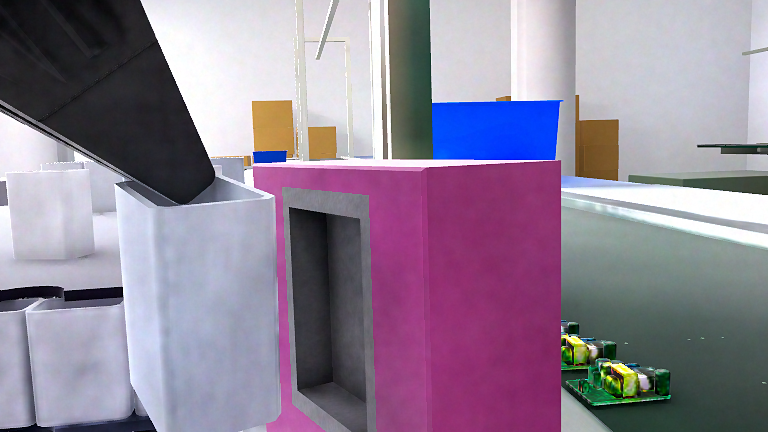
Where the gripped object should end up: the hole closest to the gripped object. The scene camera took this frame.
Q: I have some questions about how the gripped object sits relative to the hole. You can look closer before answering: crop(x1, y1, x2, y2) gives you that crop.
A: crop(60, 12, 480, 432)
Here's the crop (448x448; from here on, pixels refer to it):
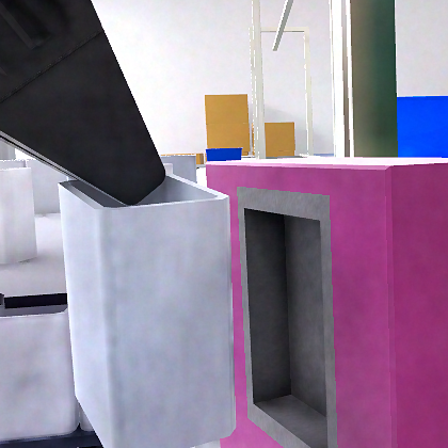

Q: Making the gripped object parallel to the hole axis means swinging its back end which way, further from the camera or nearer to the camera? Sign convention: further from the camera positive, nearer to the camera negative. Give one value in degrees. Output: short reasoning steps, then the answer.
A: Leading end at [202, 294]
20 mm back along its center line: [106, 310]
If it were straight, that would be at [106, 308]
The difference has a component of 0.3 px nearer to the camera
At about 1.04 px/mm, that's 0.3 / 1.04 = 0.3 mm
Its back end leans asin(0.3 / 20) = 1° that way, so its leading end points further from the camera
Answer: 1

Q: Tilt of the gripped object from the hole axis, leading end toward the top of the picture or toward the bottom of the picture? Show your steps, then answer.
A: Leading end at [202, 294]
20 mm back along its center line: [106, 310]
If it were straight, that would be at [106, 308]
The difference has a component of 2.9 px toward the bottom of the picture
At about 5.06 px/mm, that's 2.9 / 5.06 = 0.6 mm
Its back end leans asin(0.6 / 20) = 2° that way, so its leading end points toward the top of the picture
Answer: Up

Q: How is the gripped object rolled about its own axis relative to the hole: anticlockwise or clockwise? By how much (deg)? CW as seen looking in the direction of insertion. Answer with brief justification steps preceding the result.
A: Across its leading end, its midline runs from [198, 184] to [206, 396]
Matched to the hole, that would run from [194, 183] to [211, 400]
So it's rolled about 6° clockwise
Answer: Clockwise, 6°

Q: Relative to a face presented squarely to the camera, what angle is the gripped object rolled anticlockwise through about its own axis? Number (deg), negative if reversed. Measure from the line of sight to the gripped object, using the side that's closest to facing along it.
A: -19

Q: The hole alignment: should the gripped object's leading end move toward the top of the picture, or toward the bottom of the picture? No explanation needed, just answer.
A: Down

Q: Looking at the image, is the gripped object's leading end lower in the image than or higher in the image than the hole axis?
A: Higher

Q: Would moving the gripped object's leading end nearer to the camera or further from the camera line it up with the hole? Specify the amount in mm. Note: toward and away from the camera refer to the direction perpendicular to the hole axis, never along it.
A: Nearer, 3.8 mm

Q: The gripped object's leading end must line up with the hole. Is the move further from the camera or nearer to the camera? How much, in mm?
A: Nearer, 3.8 mm
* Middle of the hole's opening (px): [282, 323]
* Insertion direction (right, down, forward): [0.85, -0.08, 0.51]
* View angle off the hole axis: 65°
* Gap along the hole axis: 15.6 mm
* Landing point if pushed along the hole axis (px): [269, 284]
